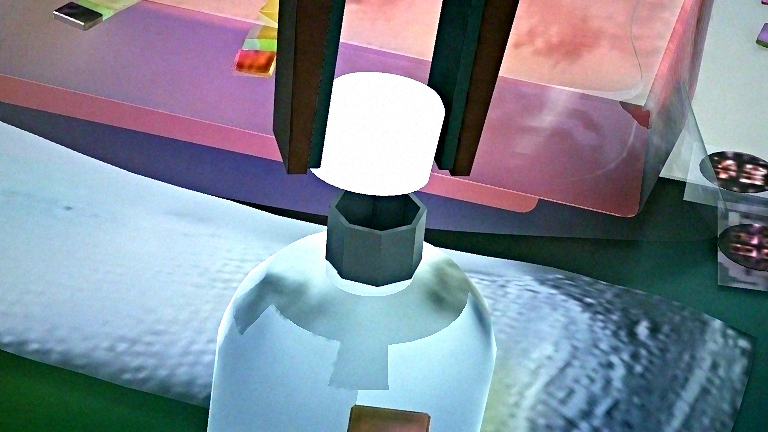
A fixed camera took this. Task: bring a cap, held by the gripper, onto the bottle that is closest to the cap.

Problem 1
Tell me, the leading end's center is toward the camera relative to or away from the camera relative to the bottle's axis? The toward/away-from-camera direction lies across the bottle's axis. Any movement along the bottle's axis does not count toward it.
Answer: toward
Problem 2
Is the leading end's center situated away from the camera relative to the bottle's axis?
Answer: no
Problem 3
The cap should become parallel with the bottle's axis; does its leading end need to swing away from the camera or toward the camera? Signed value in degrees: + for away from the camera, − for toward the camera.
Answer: 6
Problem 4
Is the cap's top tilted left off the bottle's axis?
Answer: no
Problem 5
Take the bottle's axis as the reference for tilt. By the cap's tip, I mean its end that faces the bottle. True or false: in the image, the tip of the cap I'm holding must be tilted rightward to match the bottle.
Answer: True
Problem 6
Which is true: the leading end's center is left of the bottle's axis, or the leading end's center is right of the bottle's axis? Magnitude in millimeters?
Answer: 2.7 mm left
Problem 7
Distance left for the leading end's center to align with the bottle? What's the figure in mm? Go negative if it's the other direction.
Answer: -2.7
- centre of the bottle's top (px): (377, 207)
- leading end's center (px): (368, 167)
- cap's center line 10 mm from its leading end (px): (374, 127)
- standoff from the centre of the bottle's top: 18.8 mm
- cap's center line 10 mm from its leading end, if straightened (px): (371, 129)
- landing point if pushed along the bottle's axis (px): (363, 236)
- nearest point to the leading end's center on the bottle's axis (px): (382, 139)
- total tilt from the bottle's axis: 7°
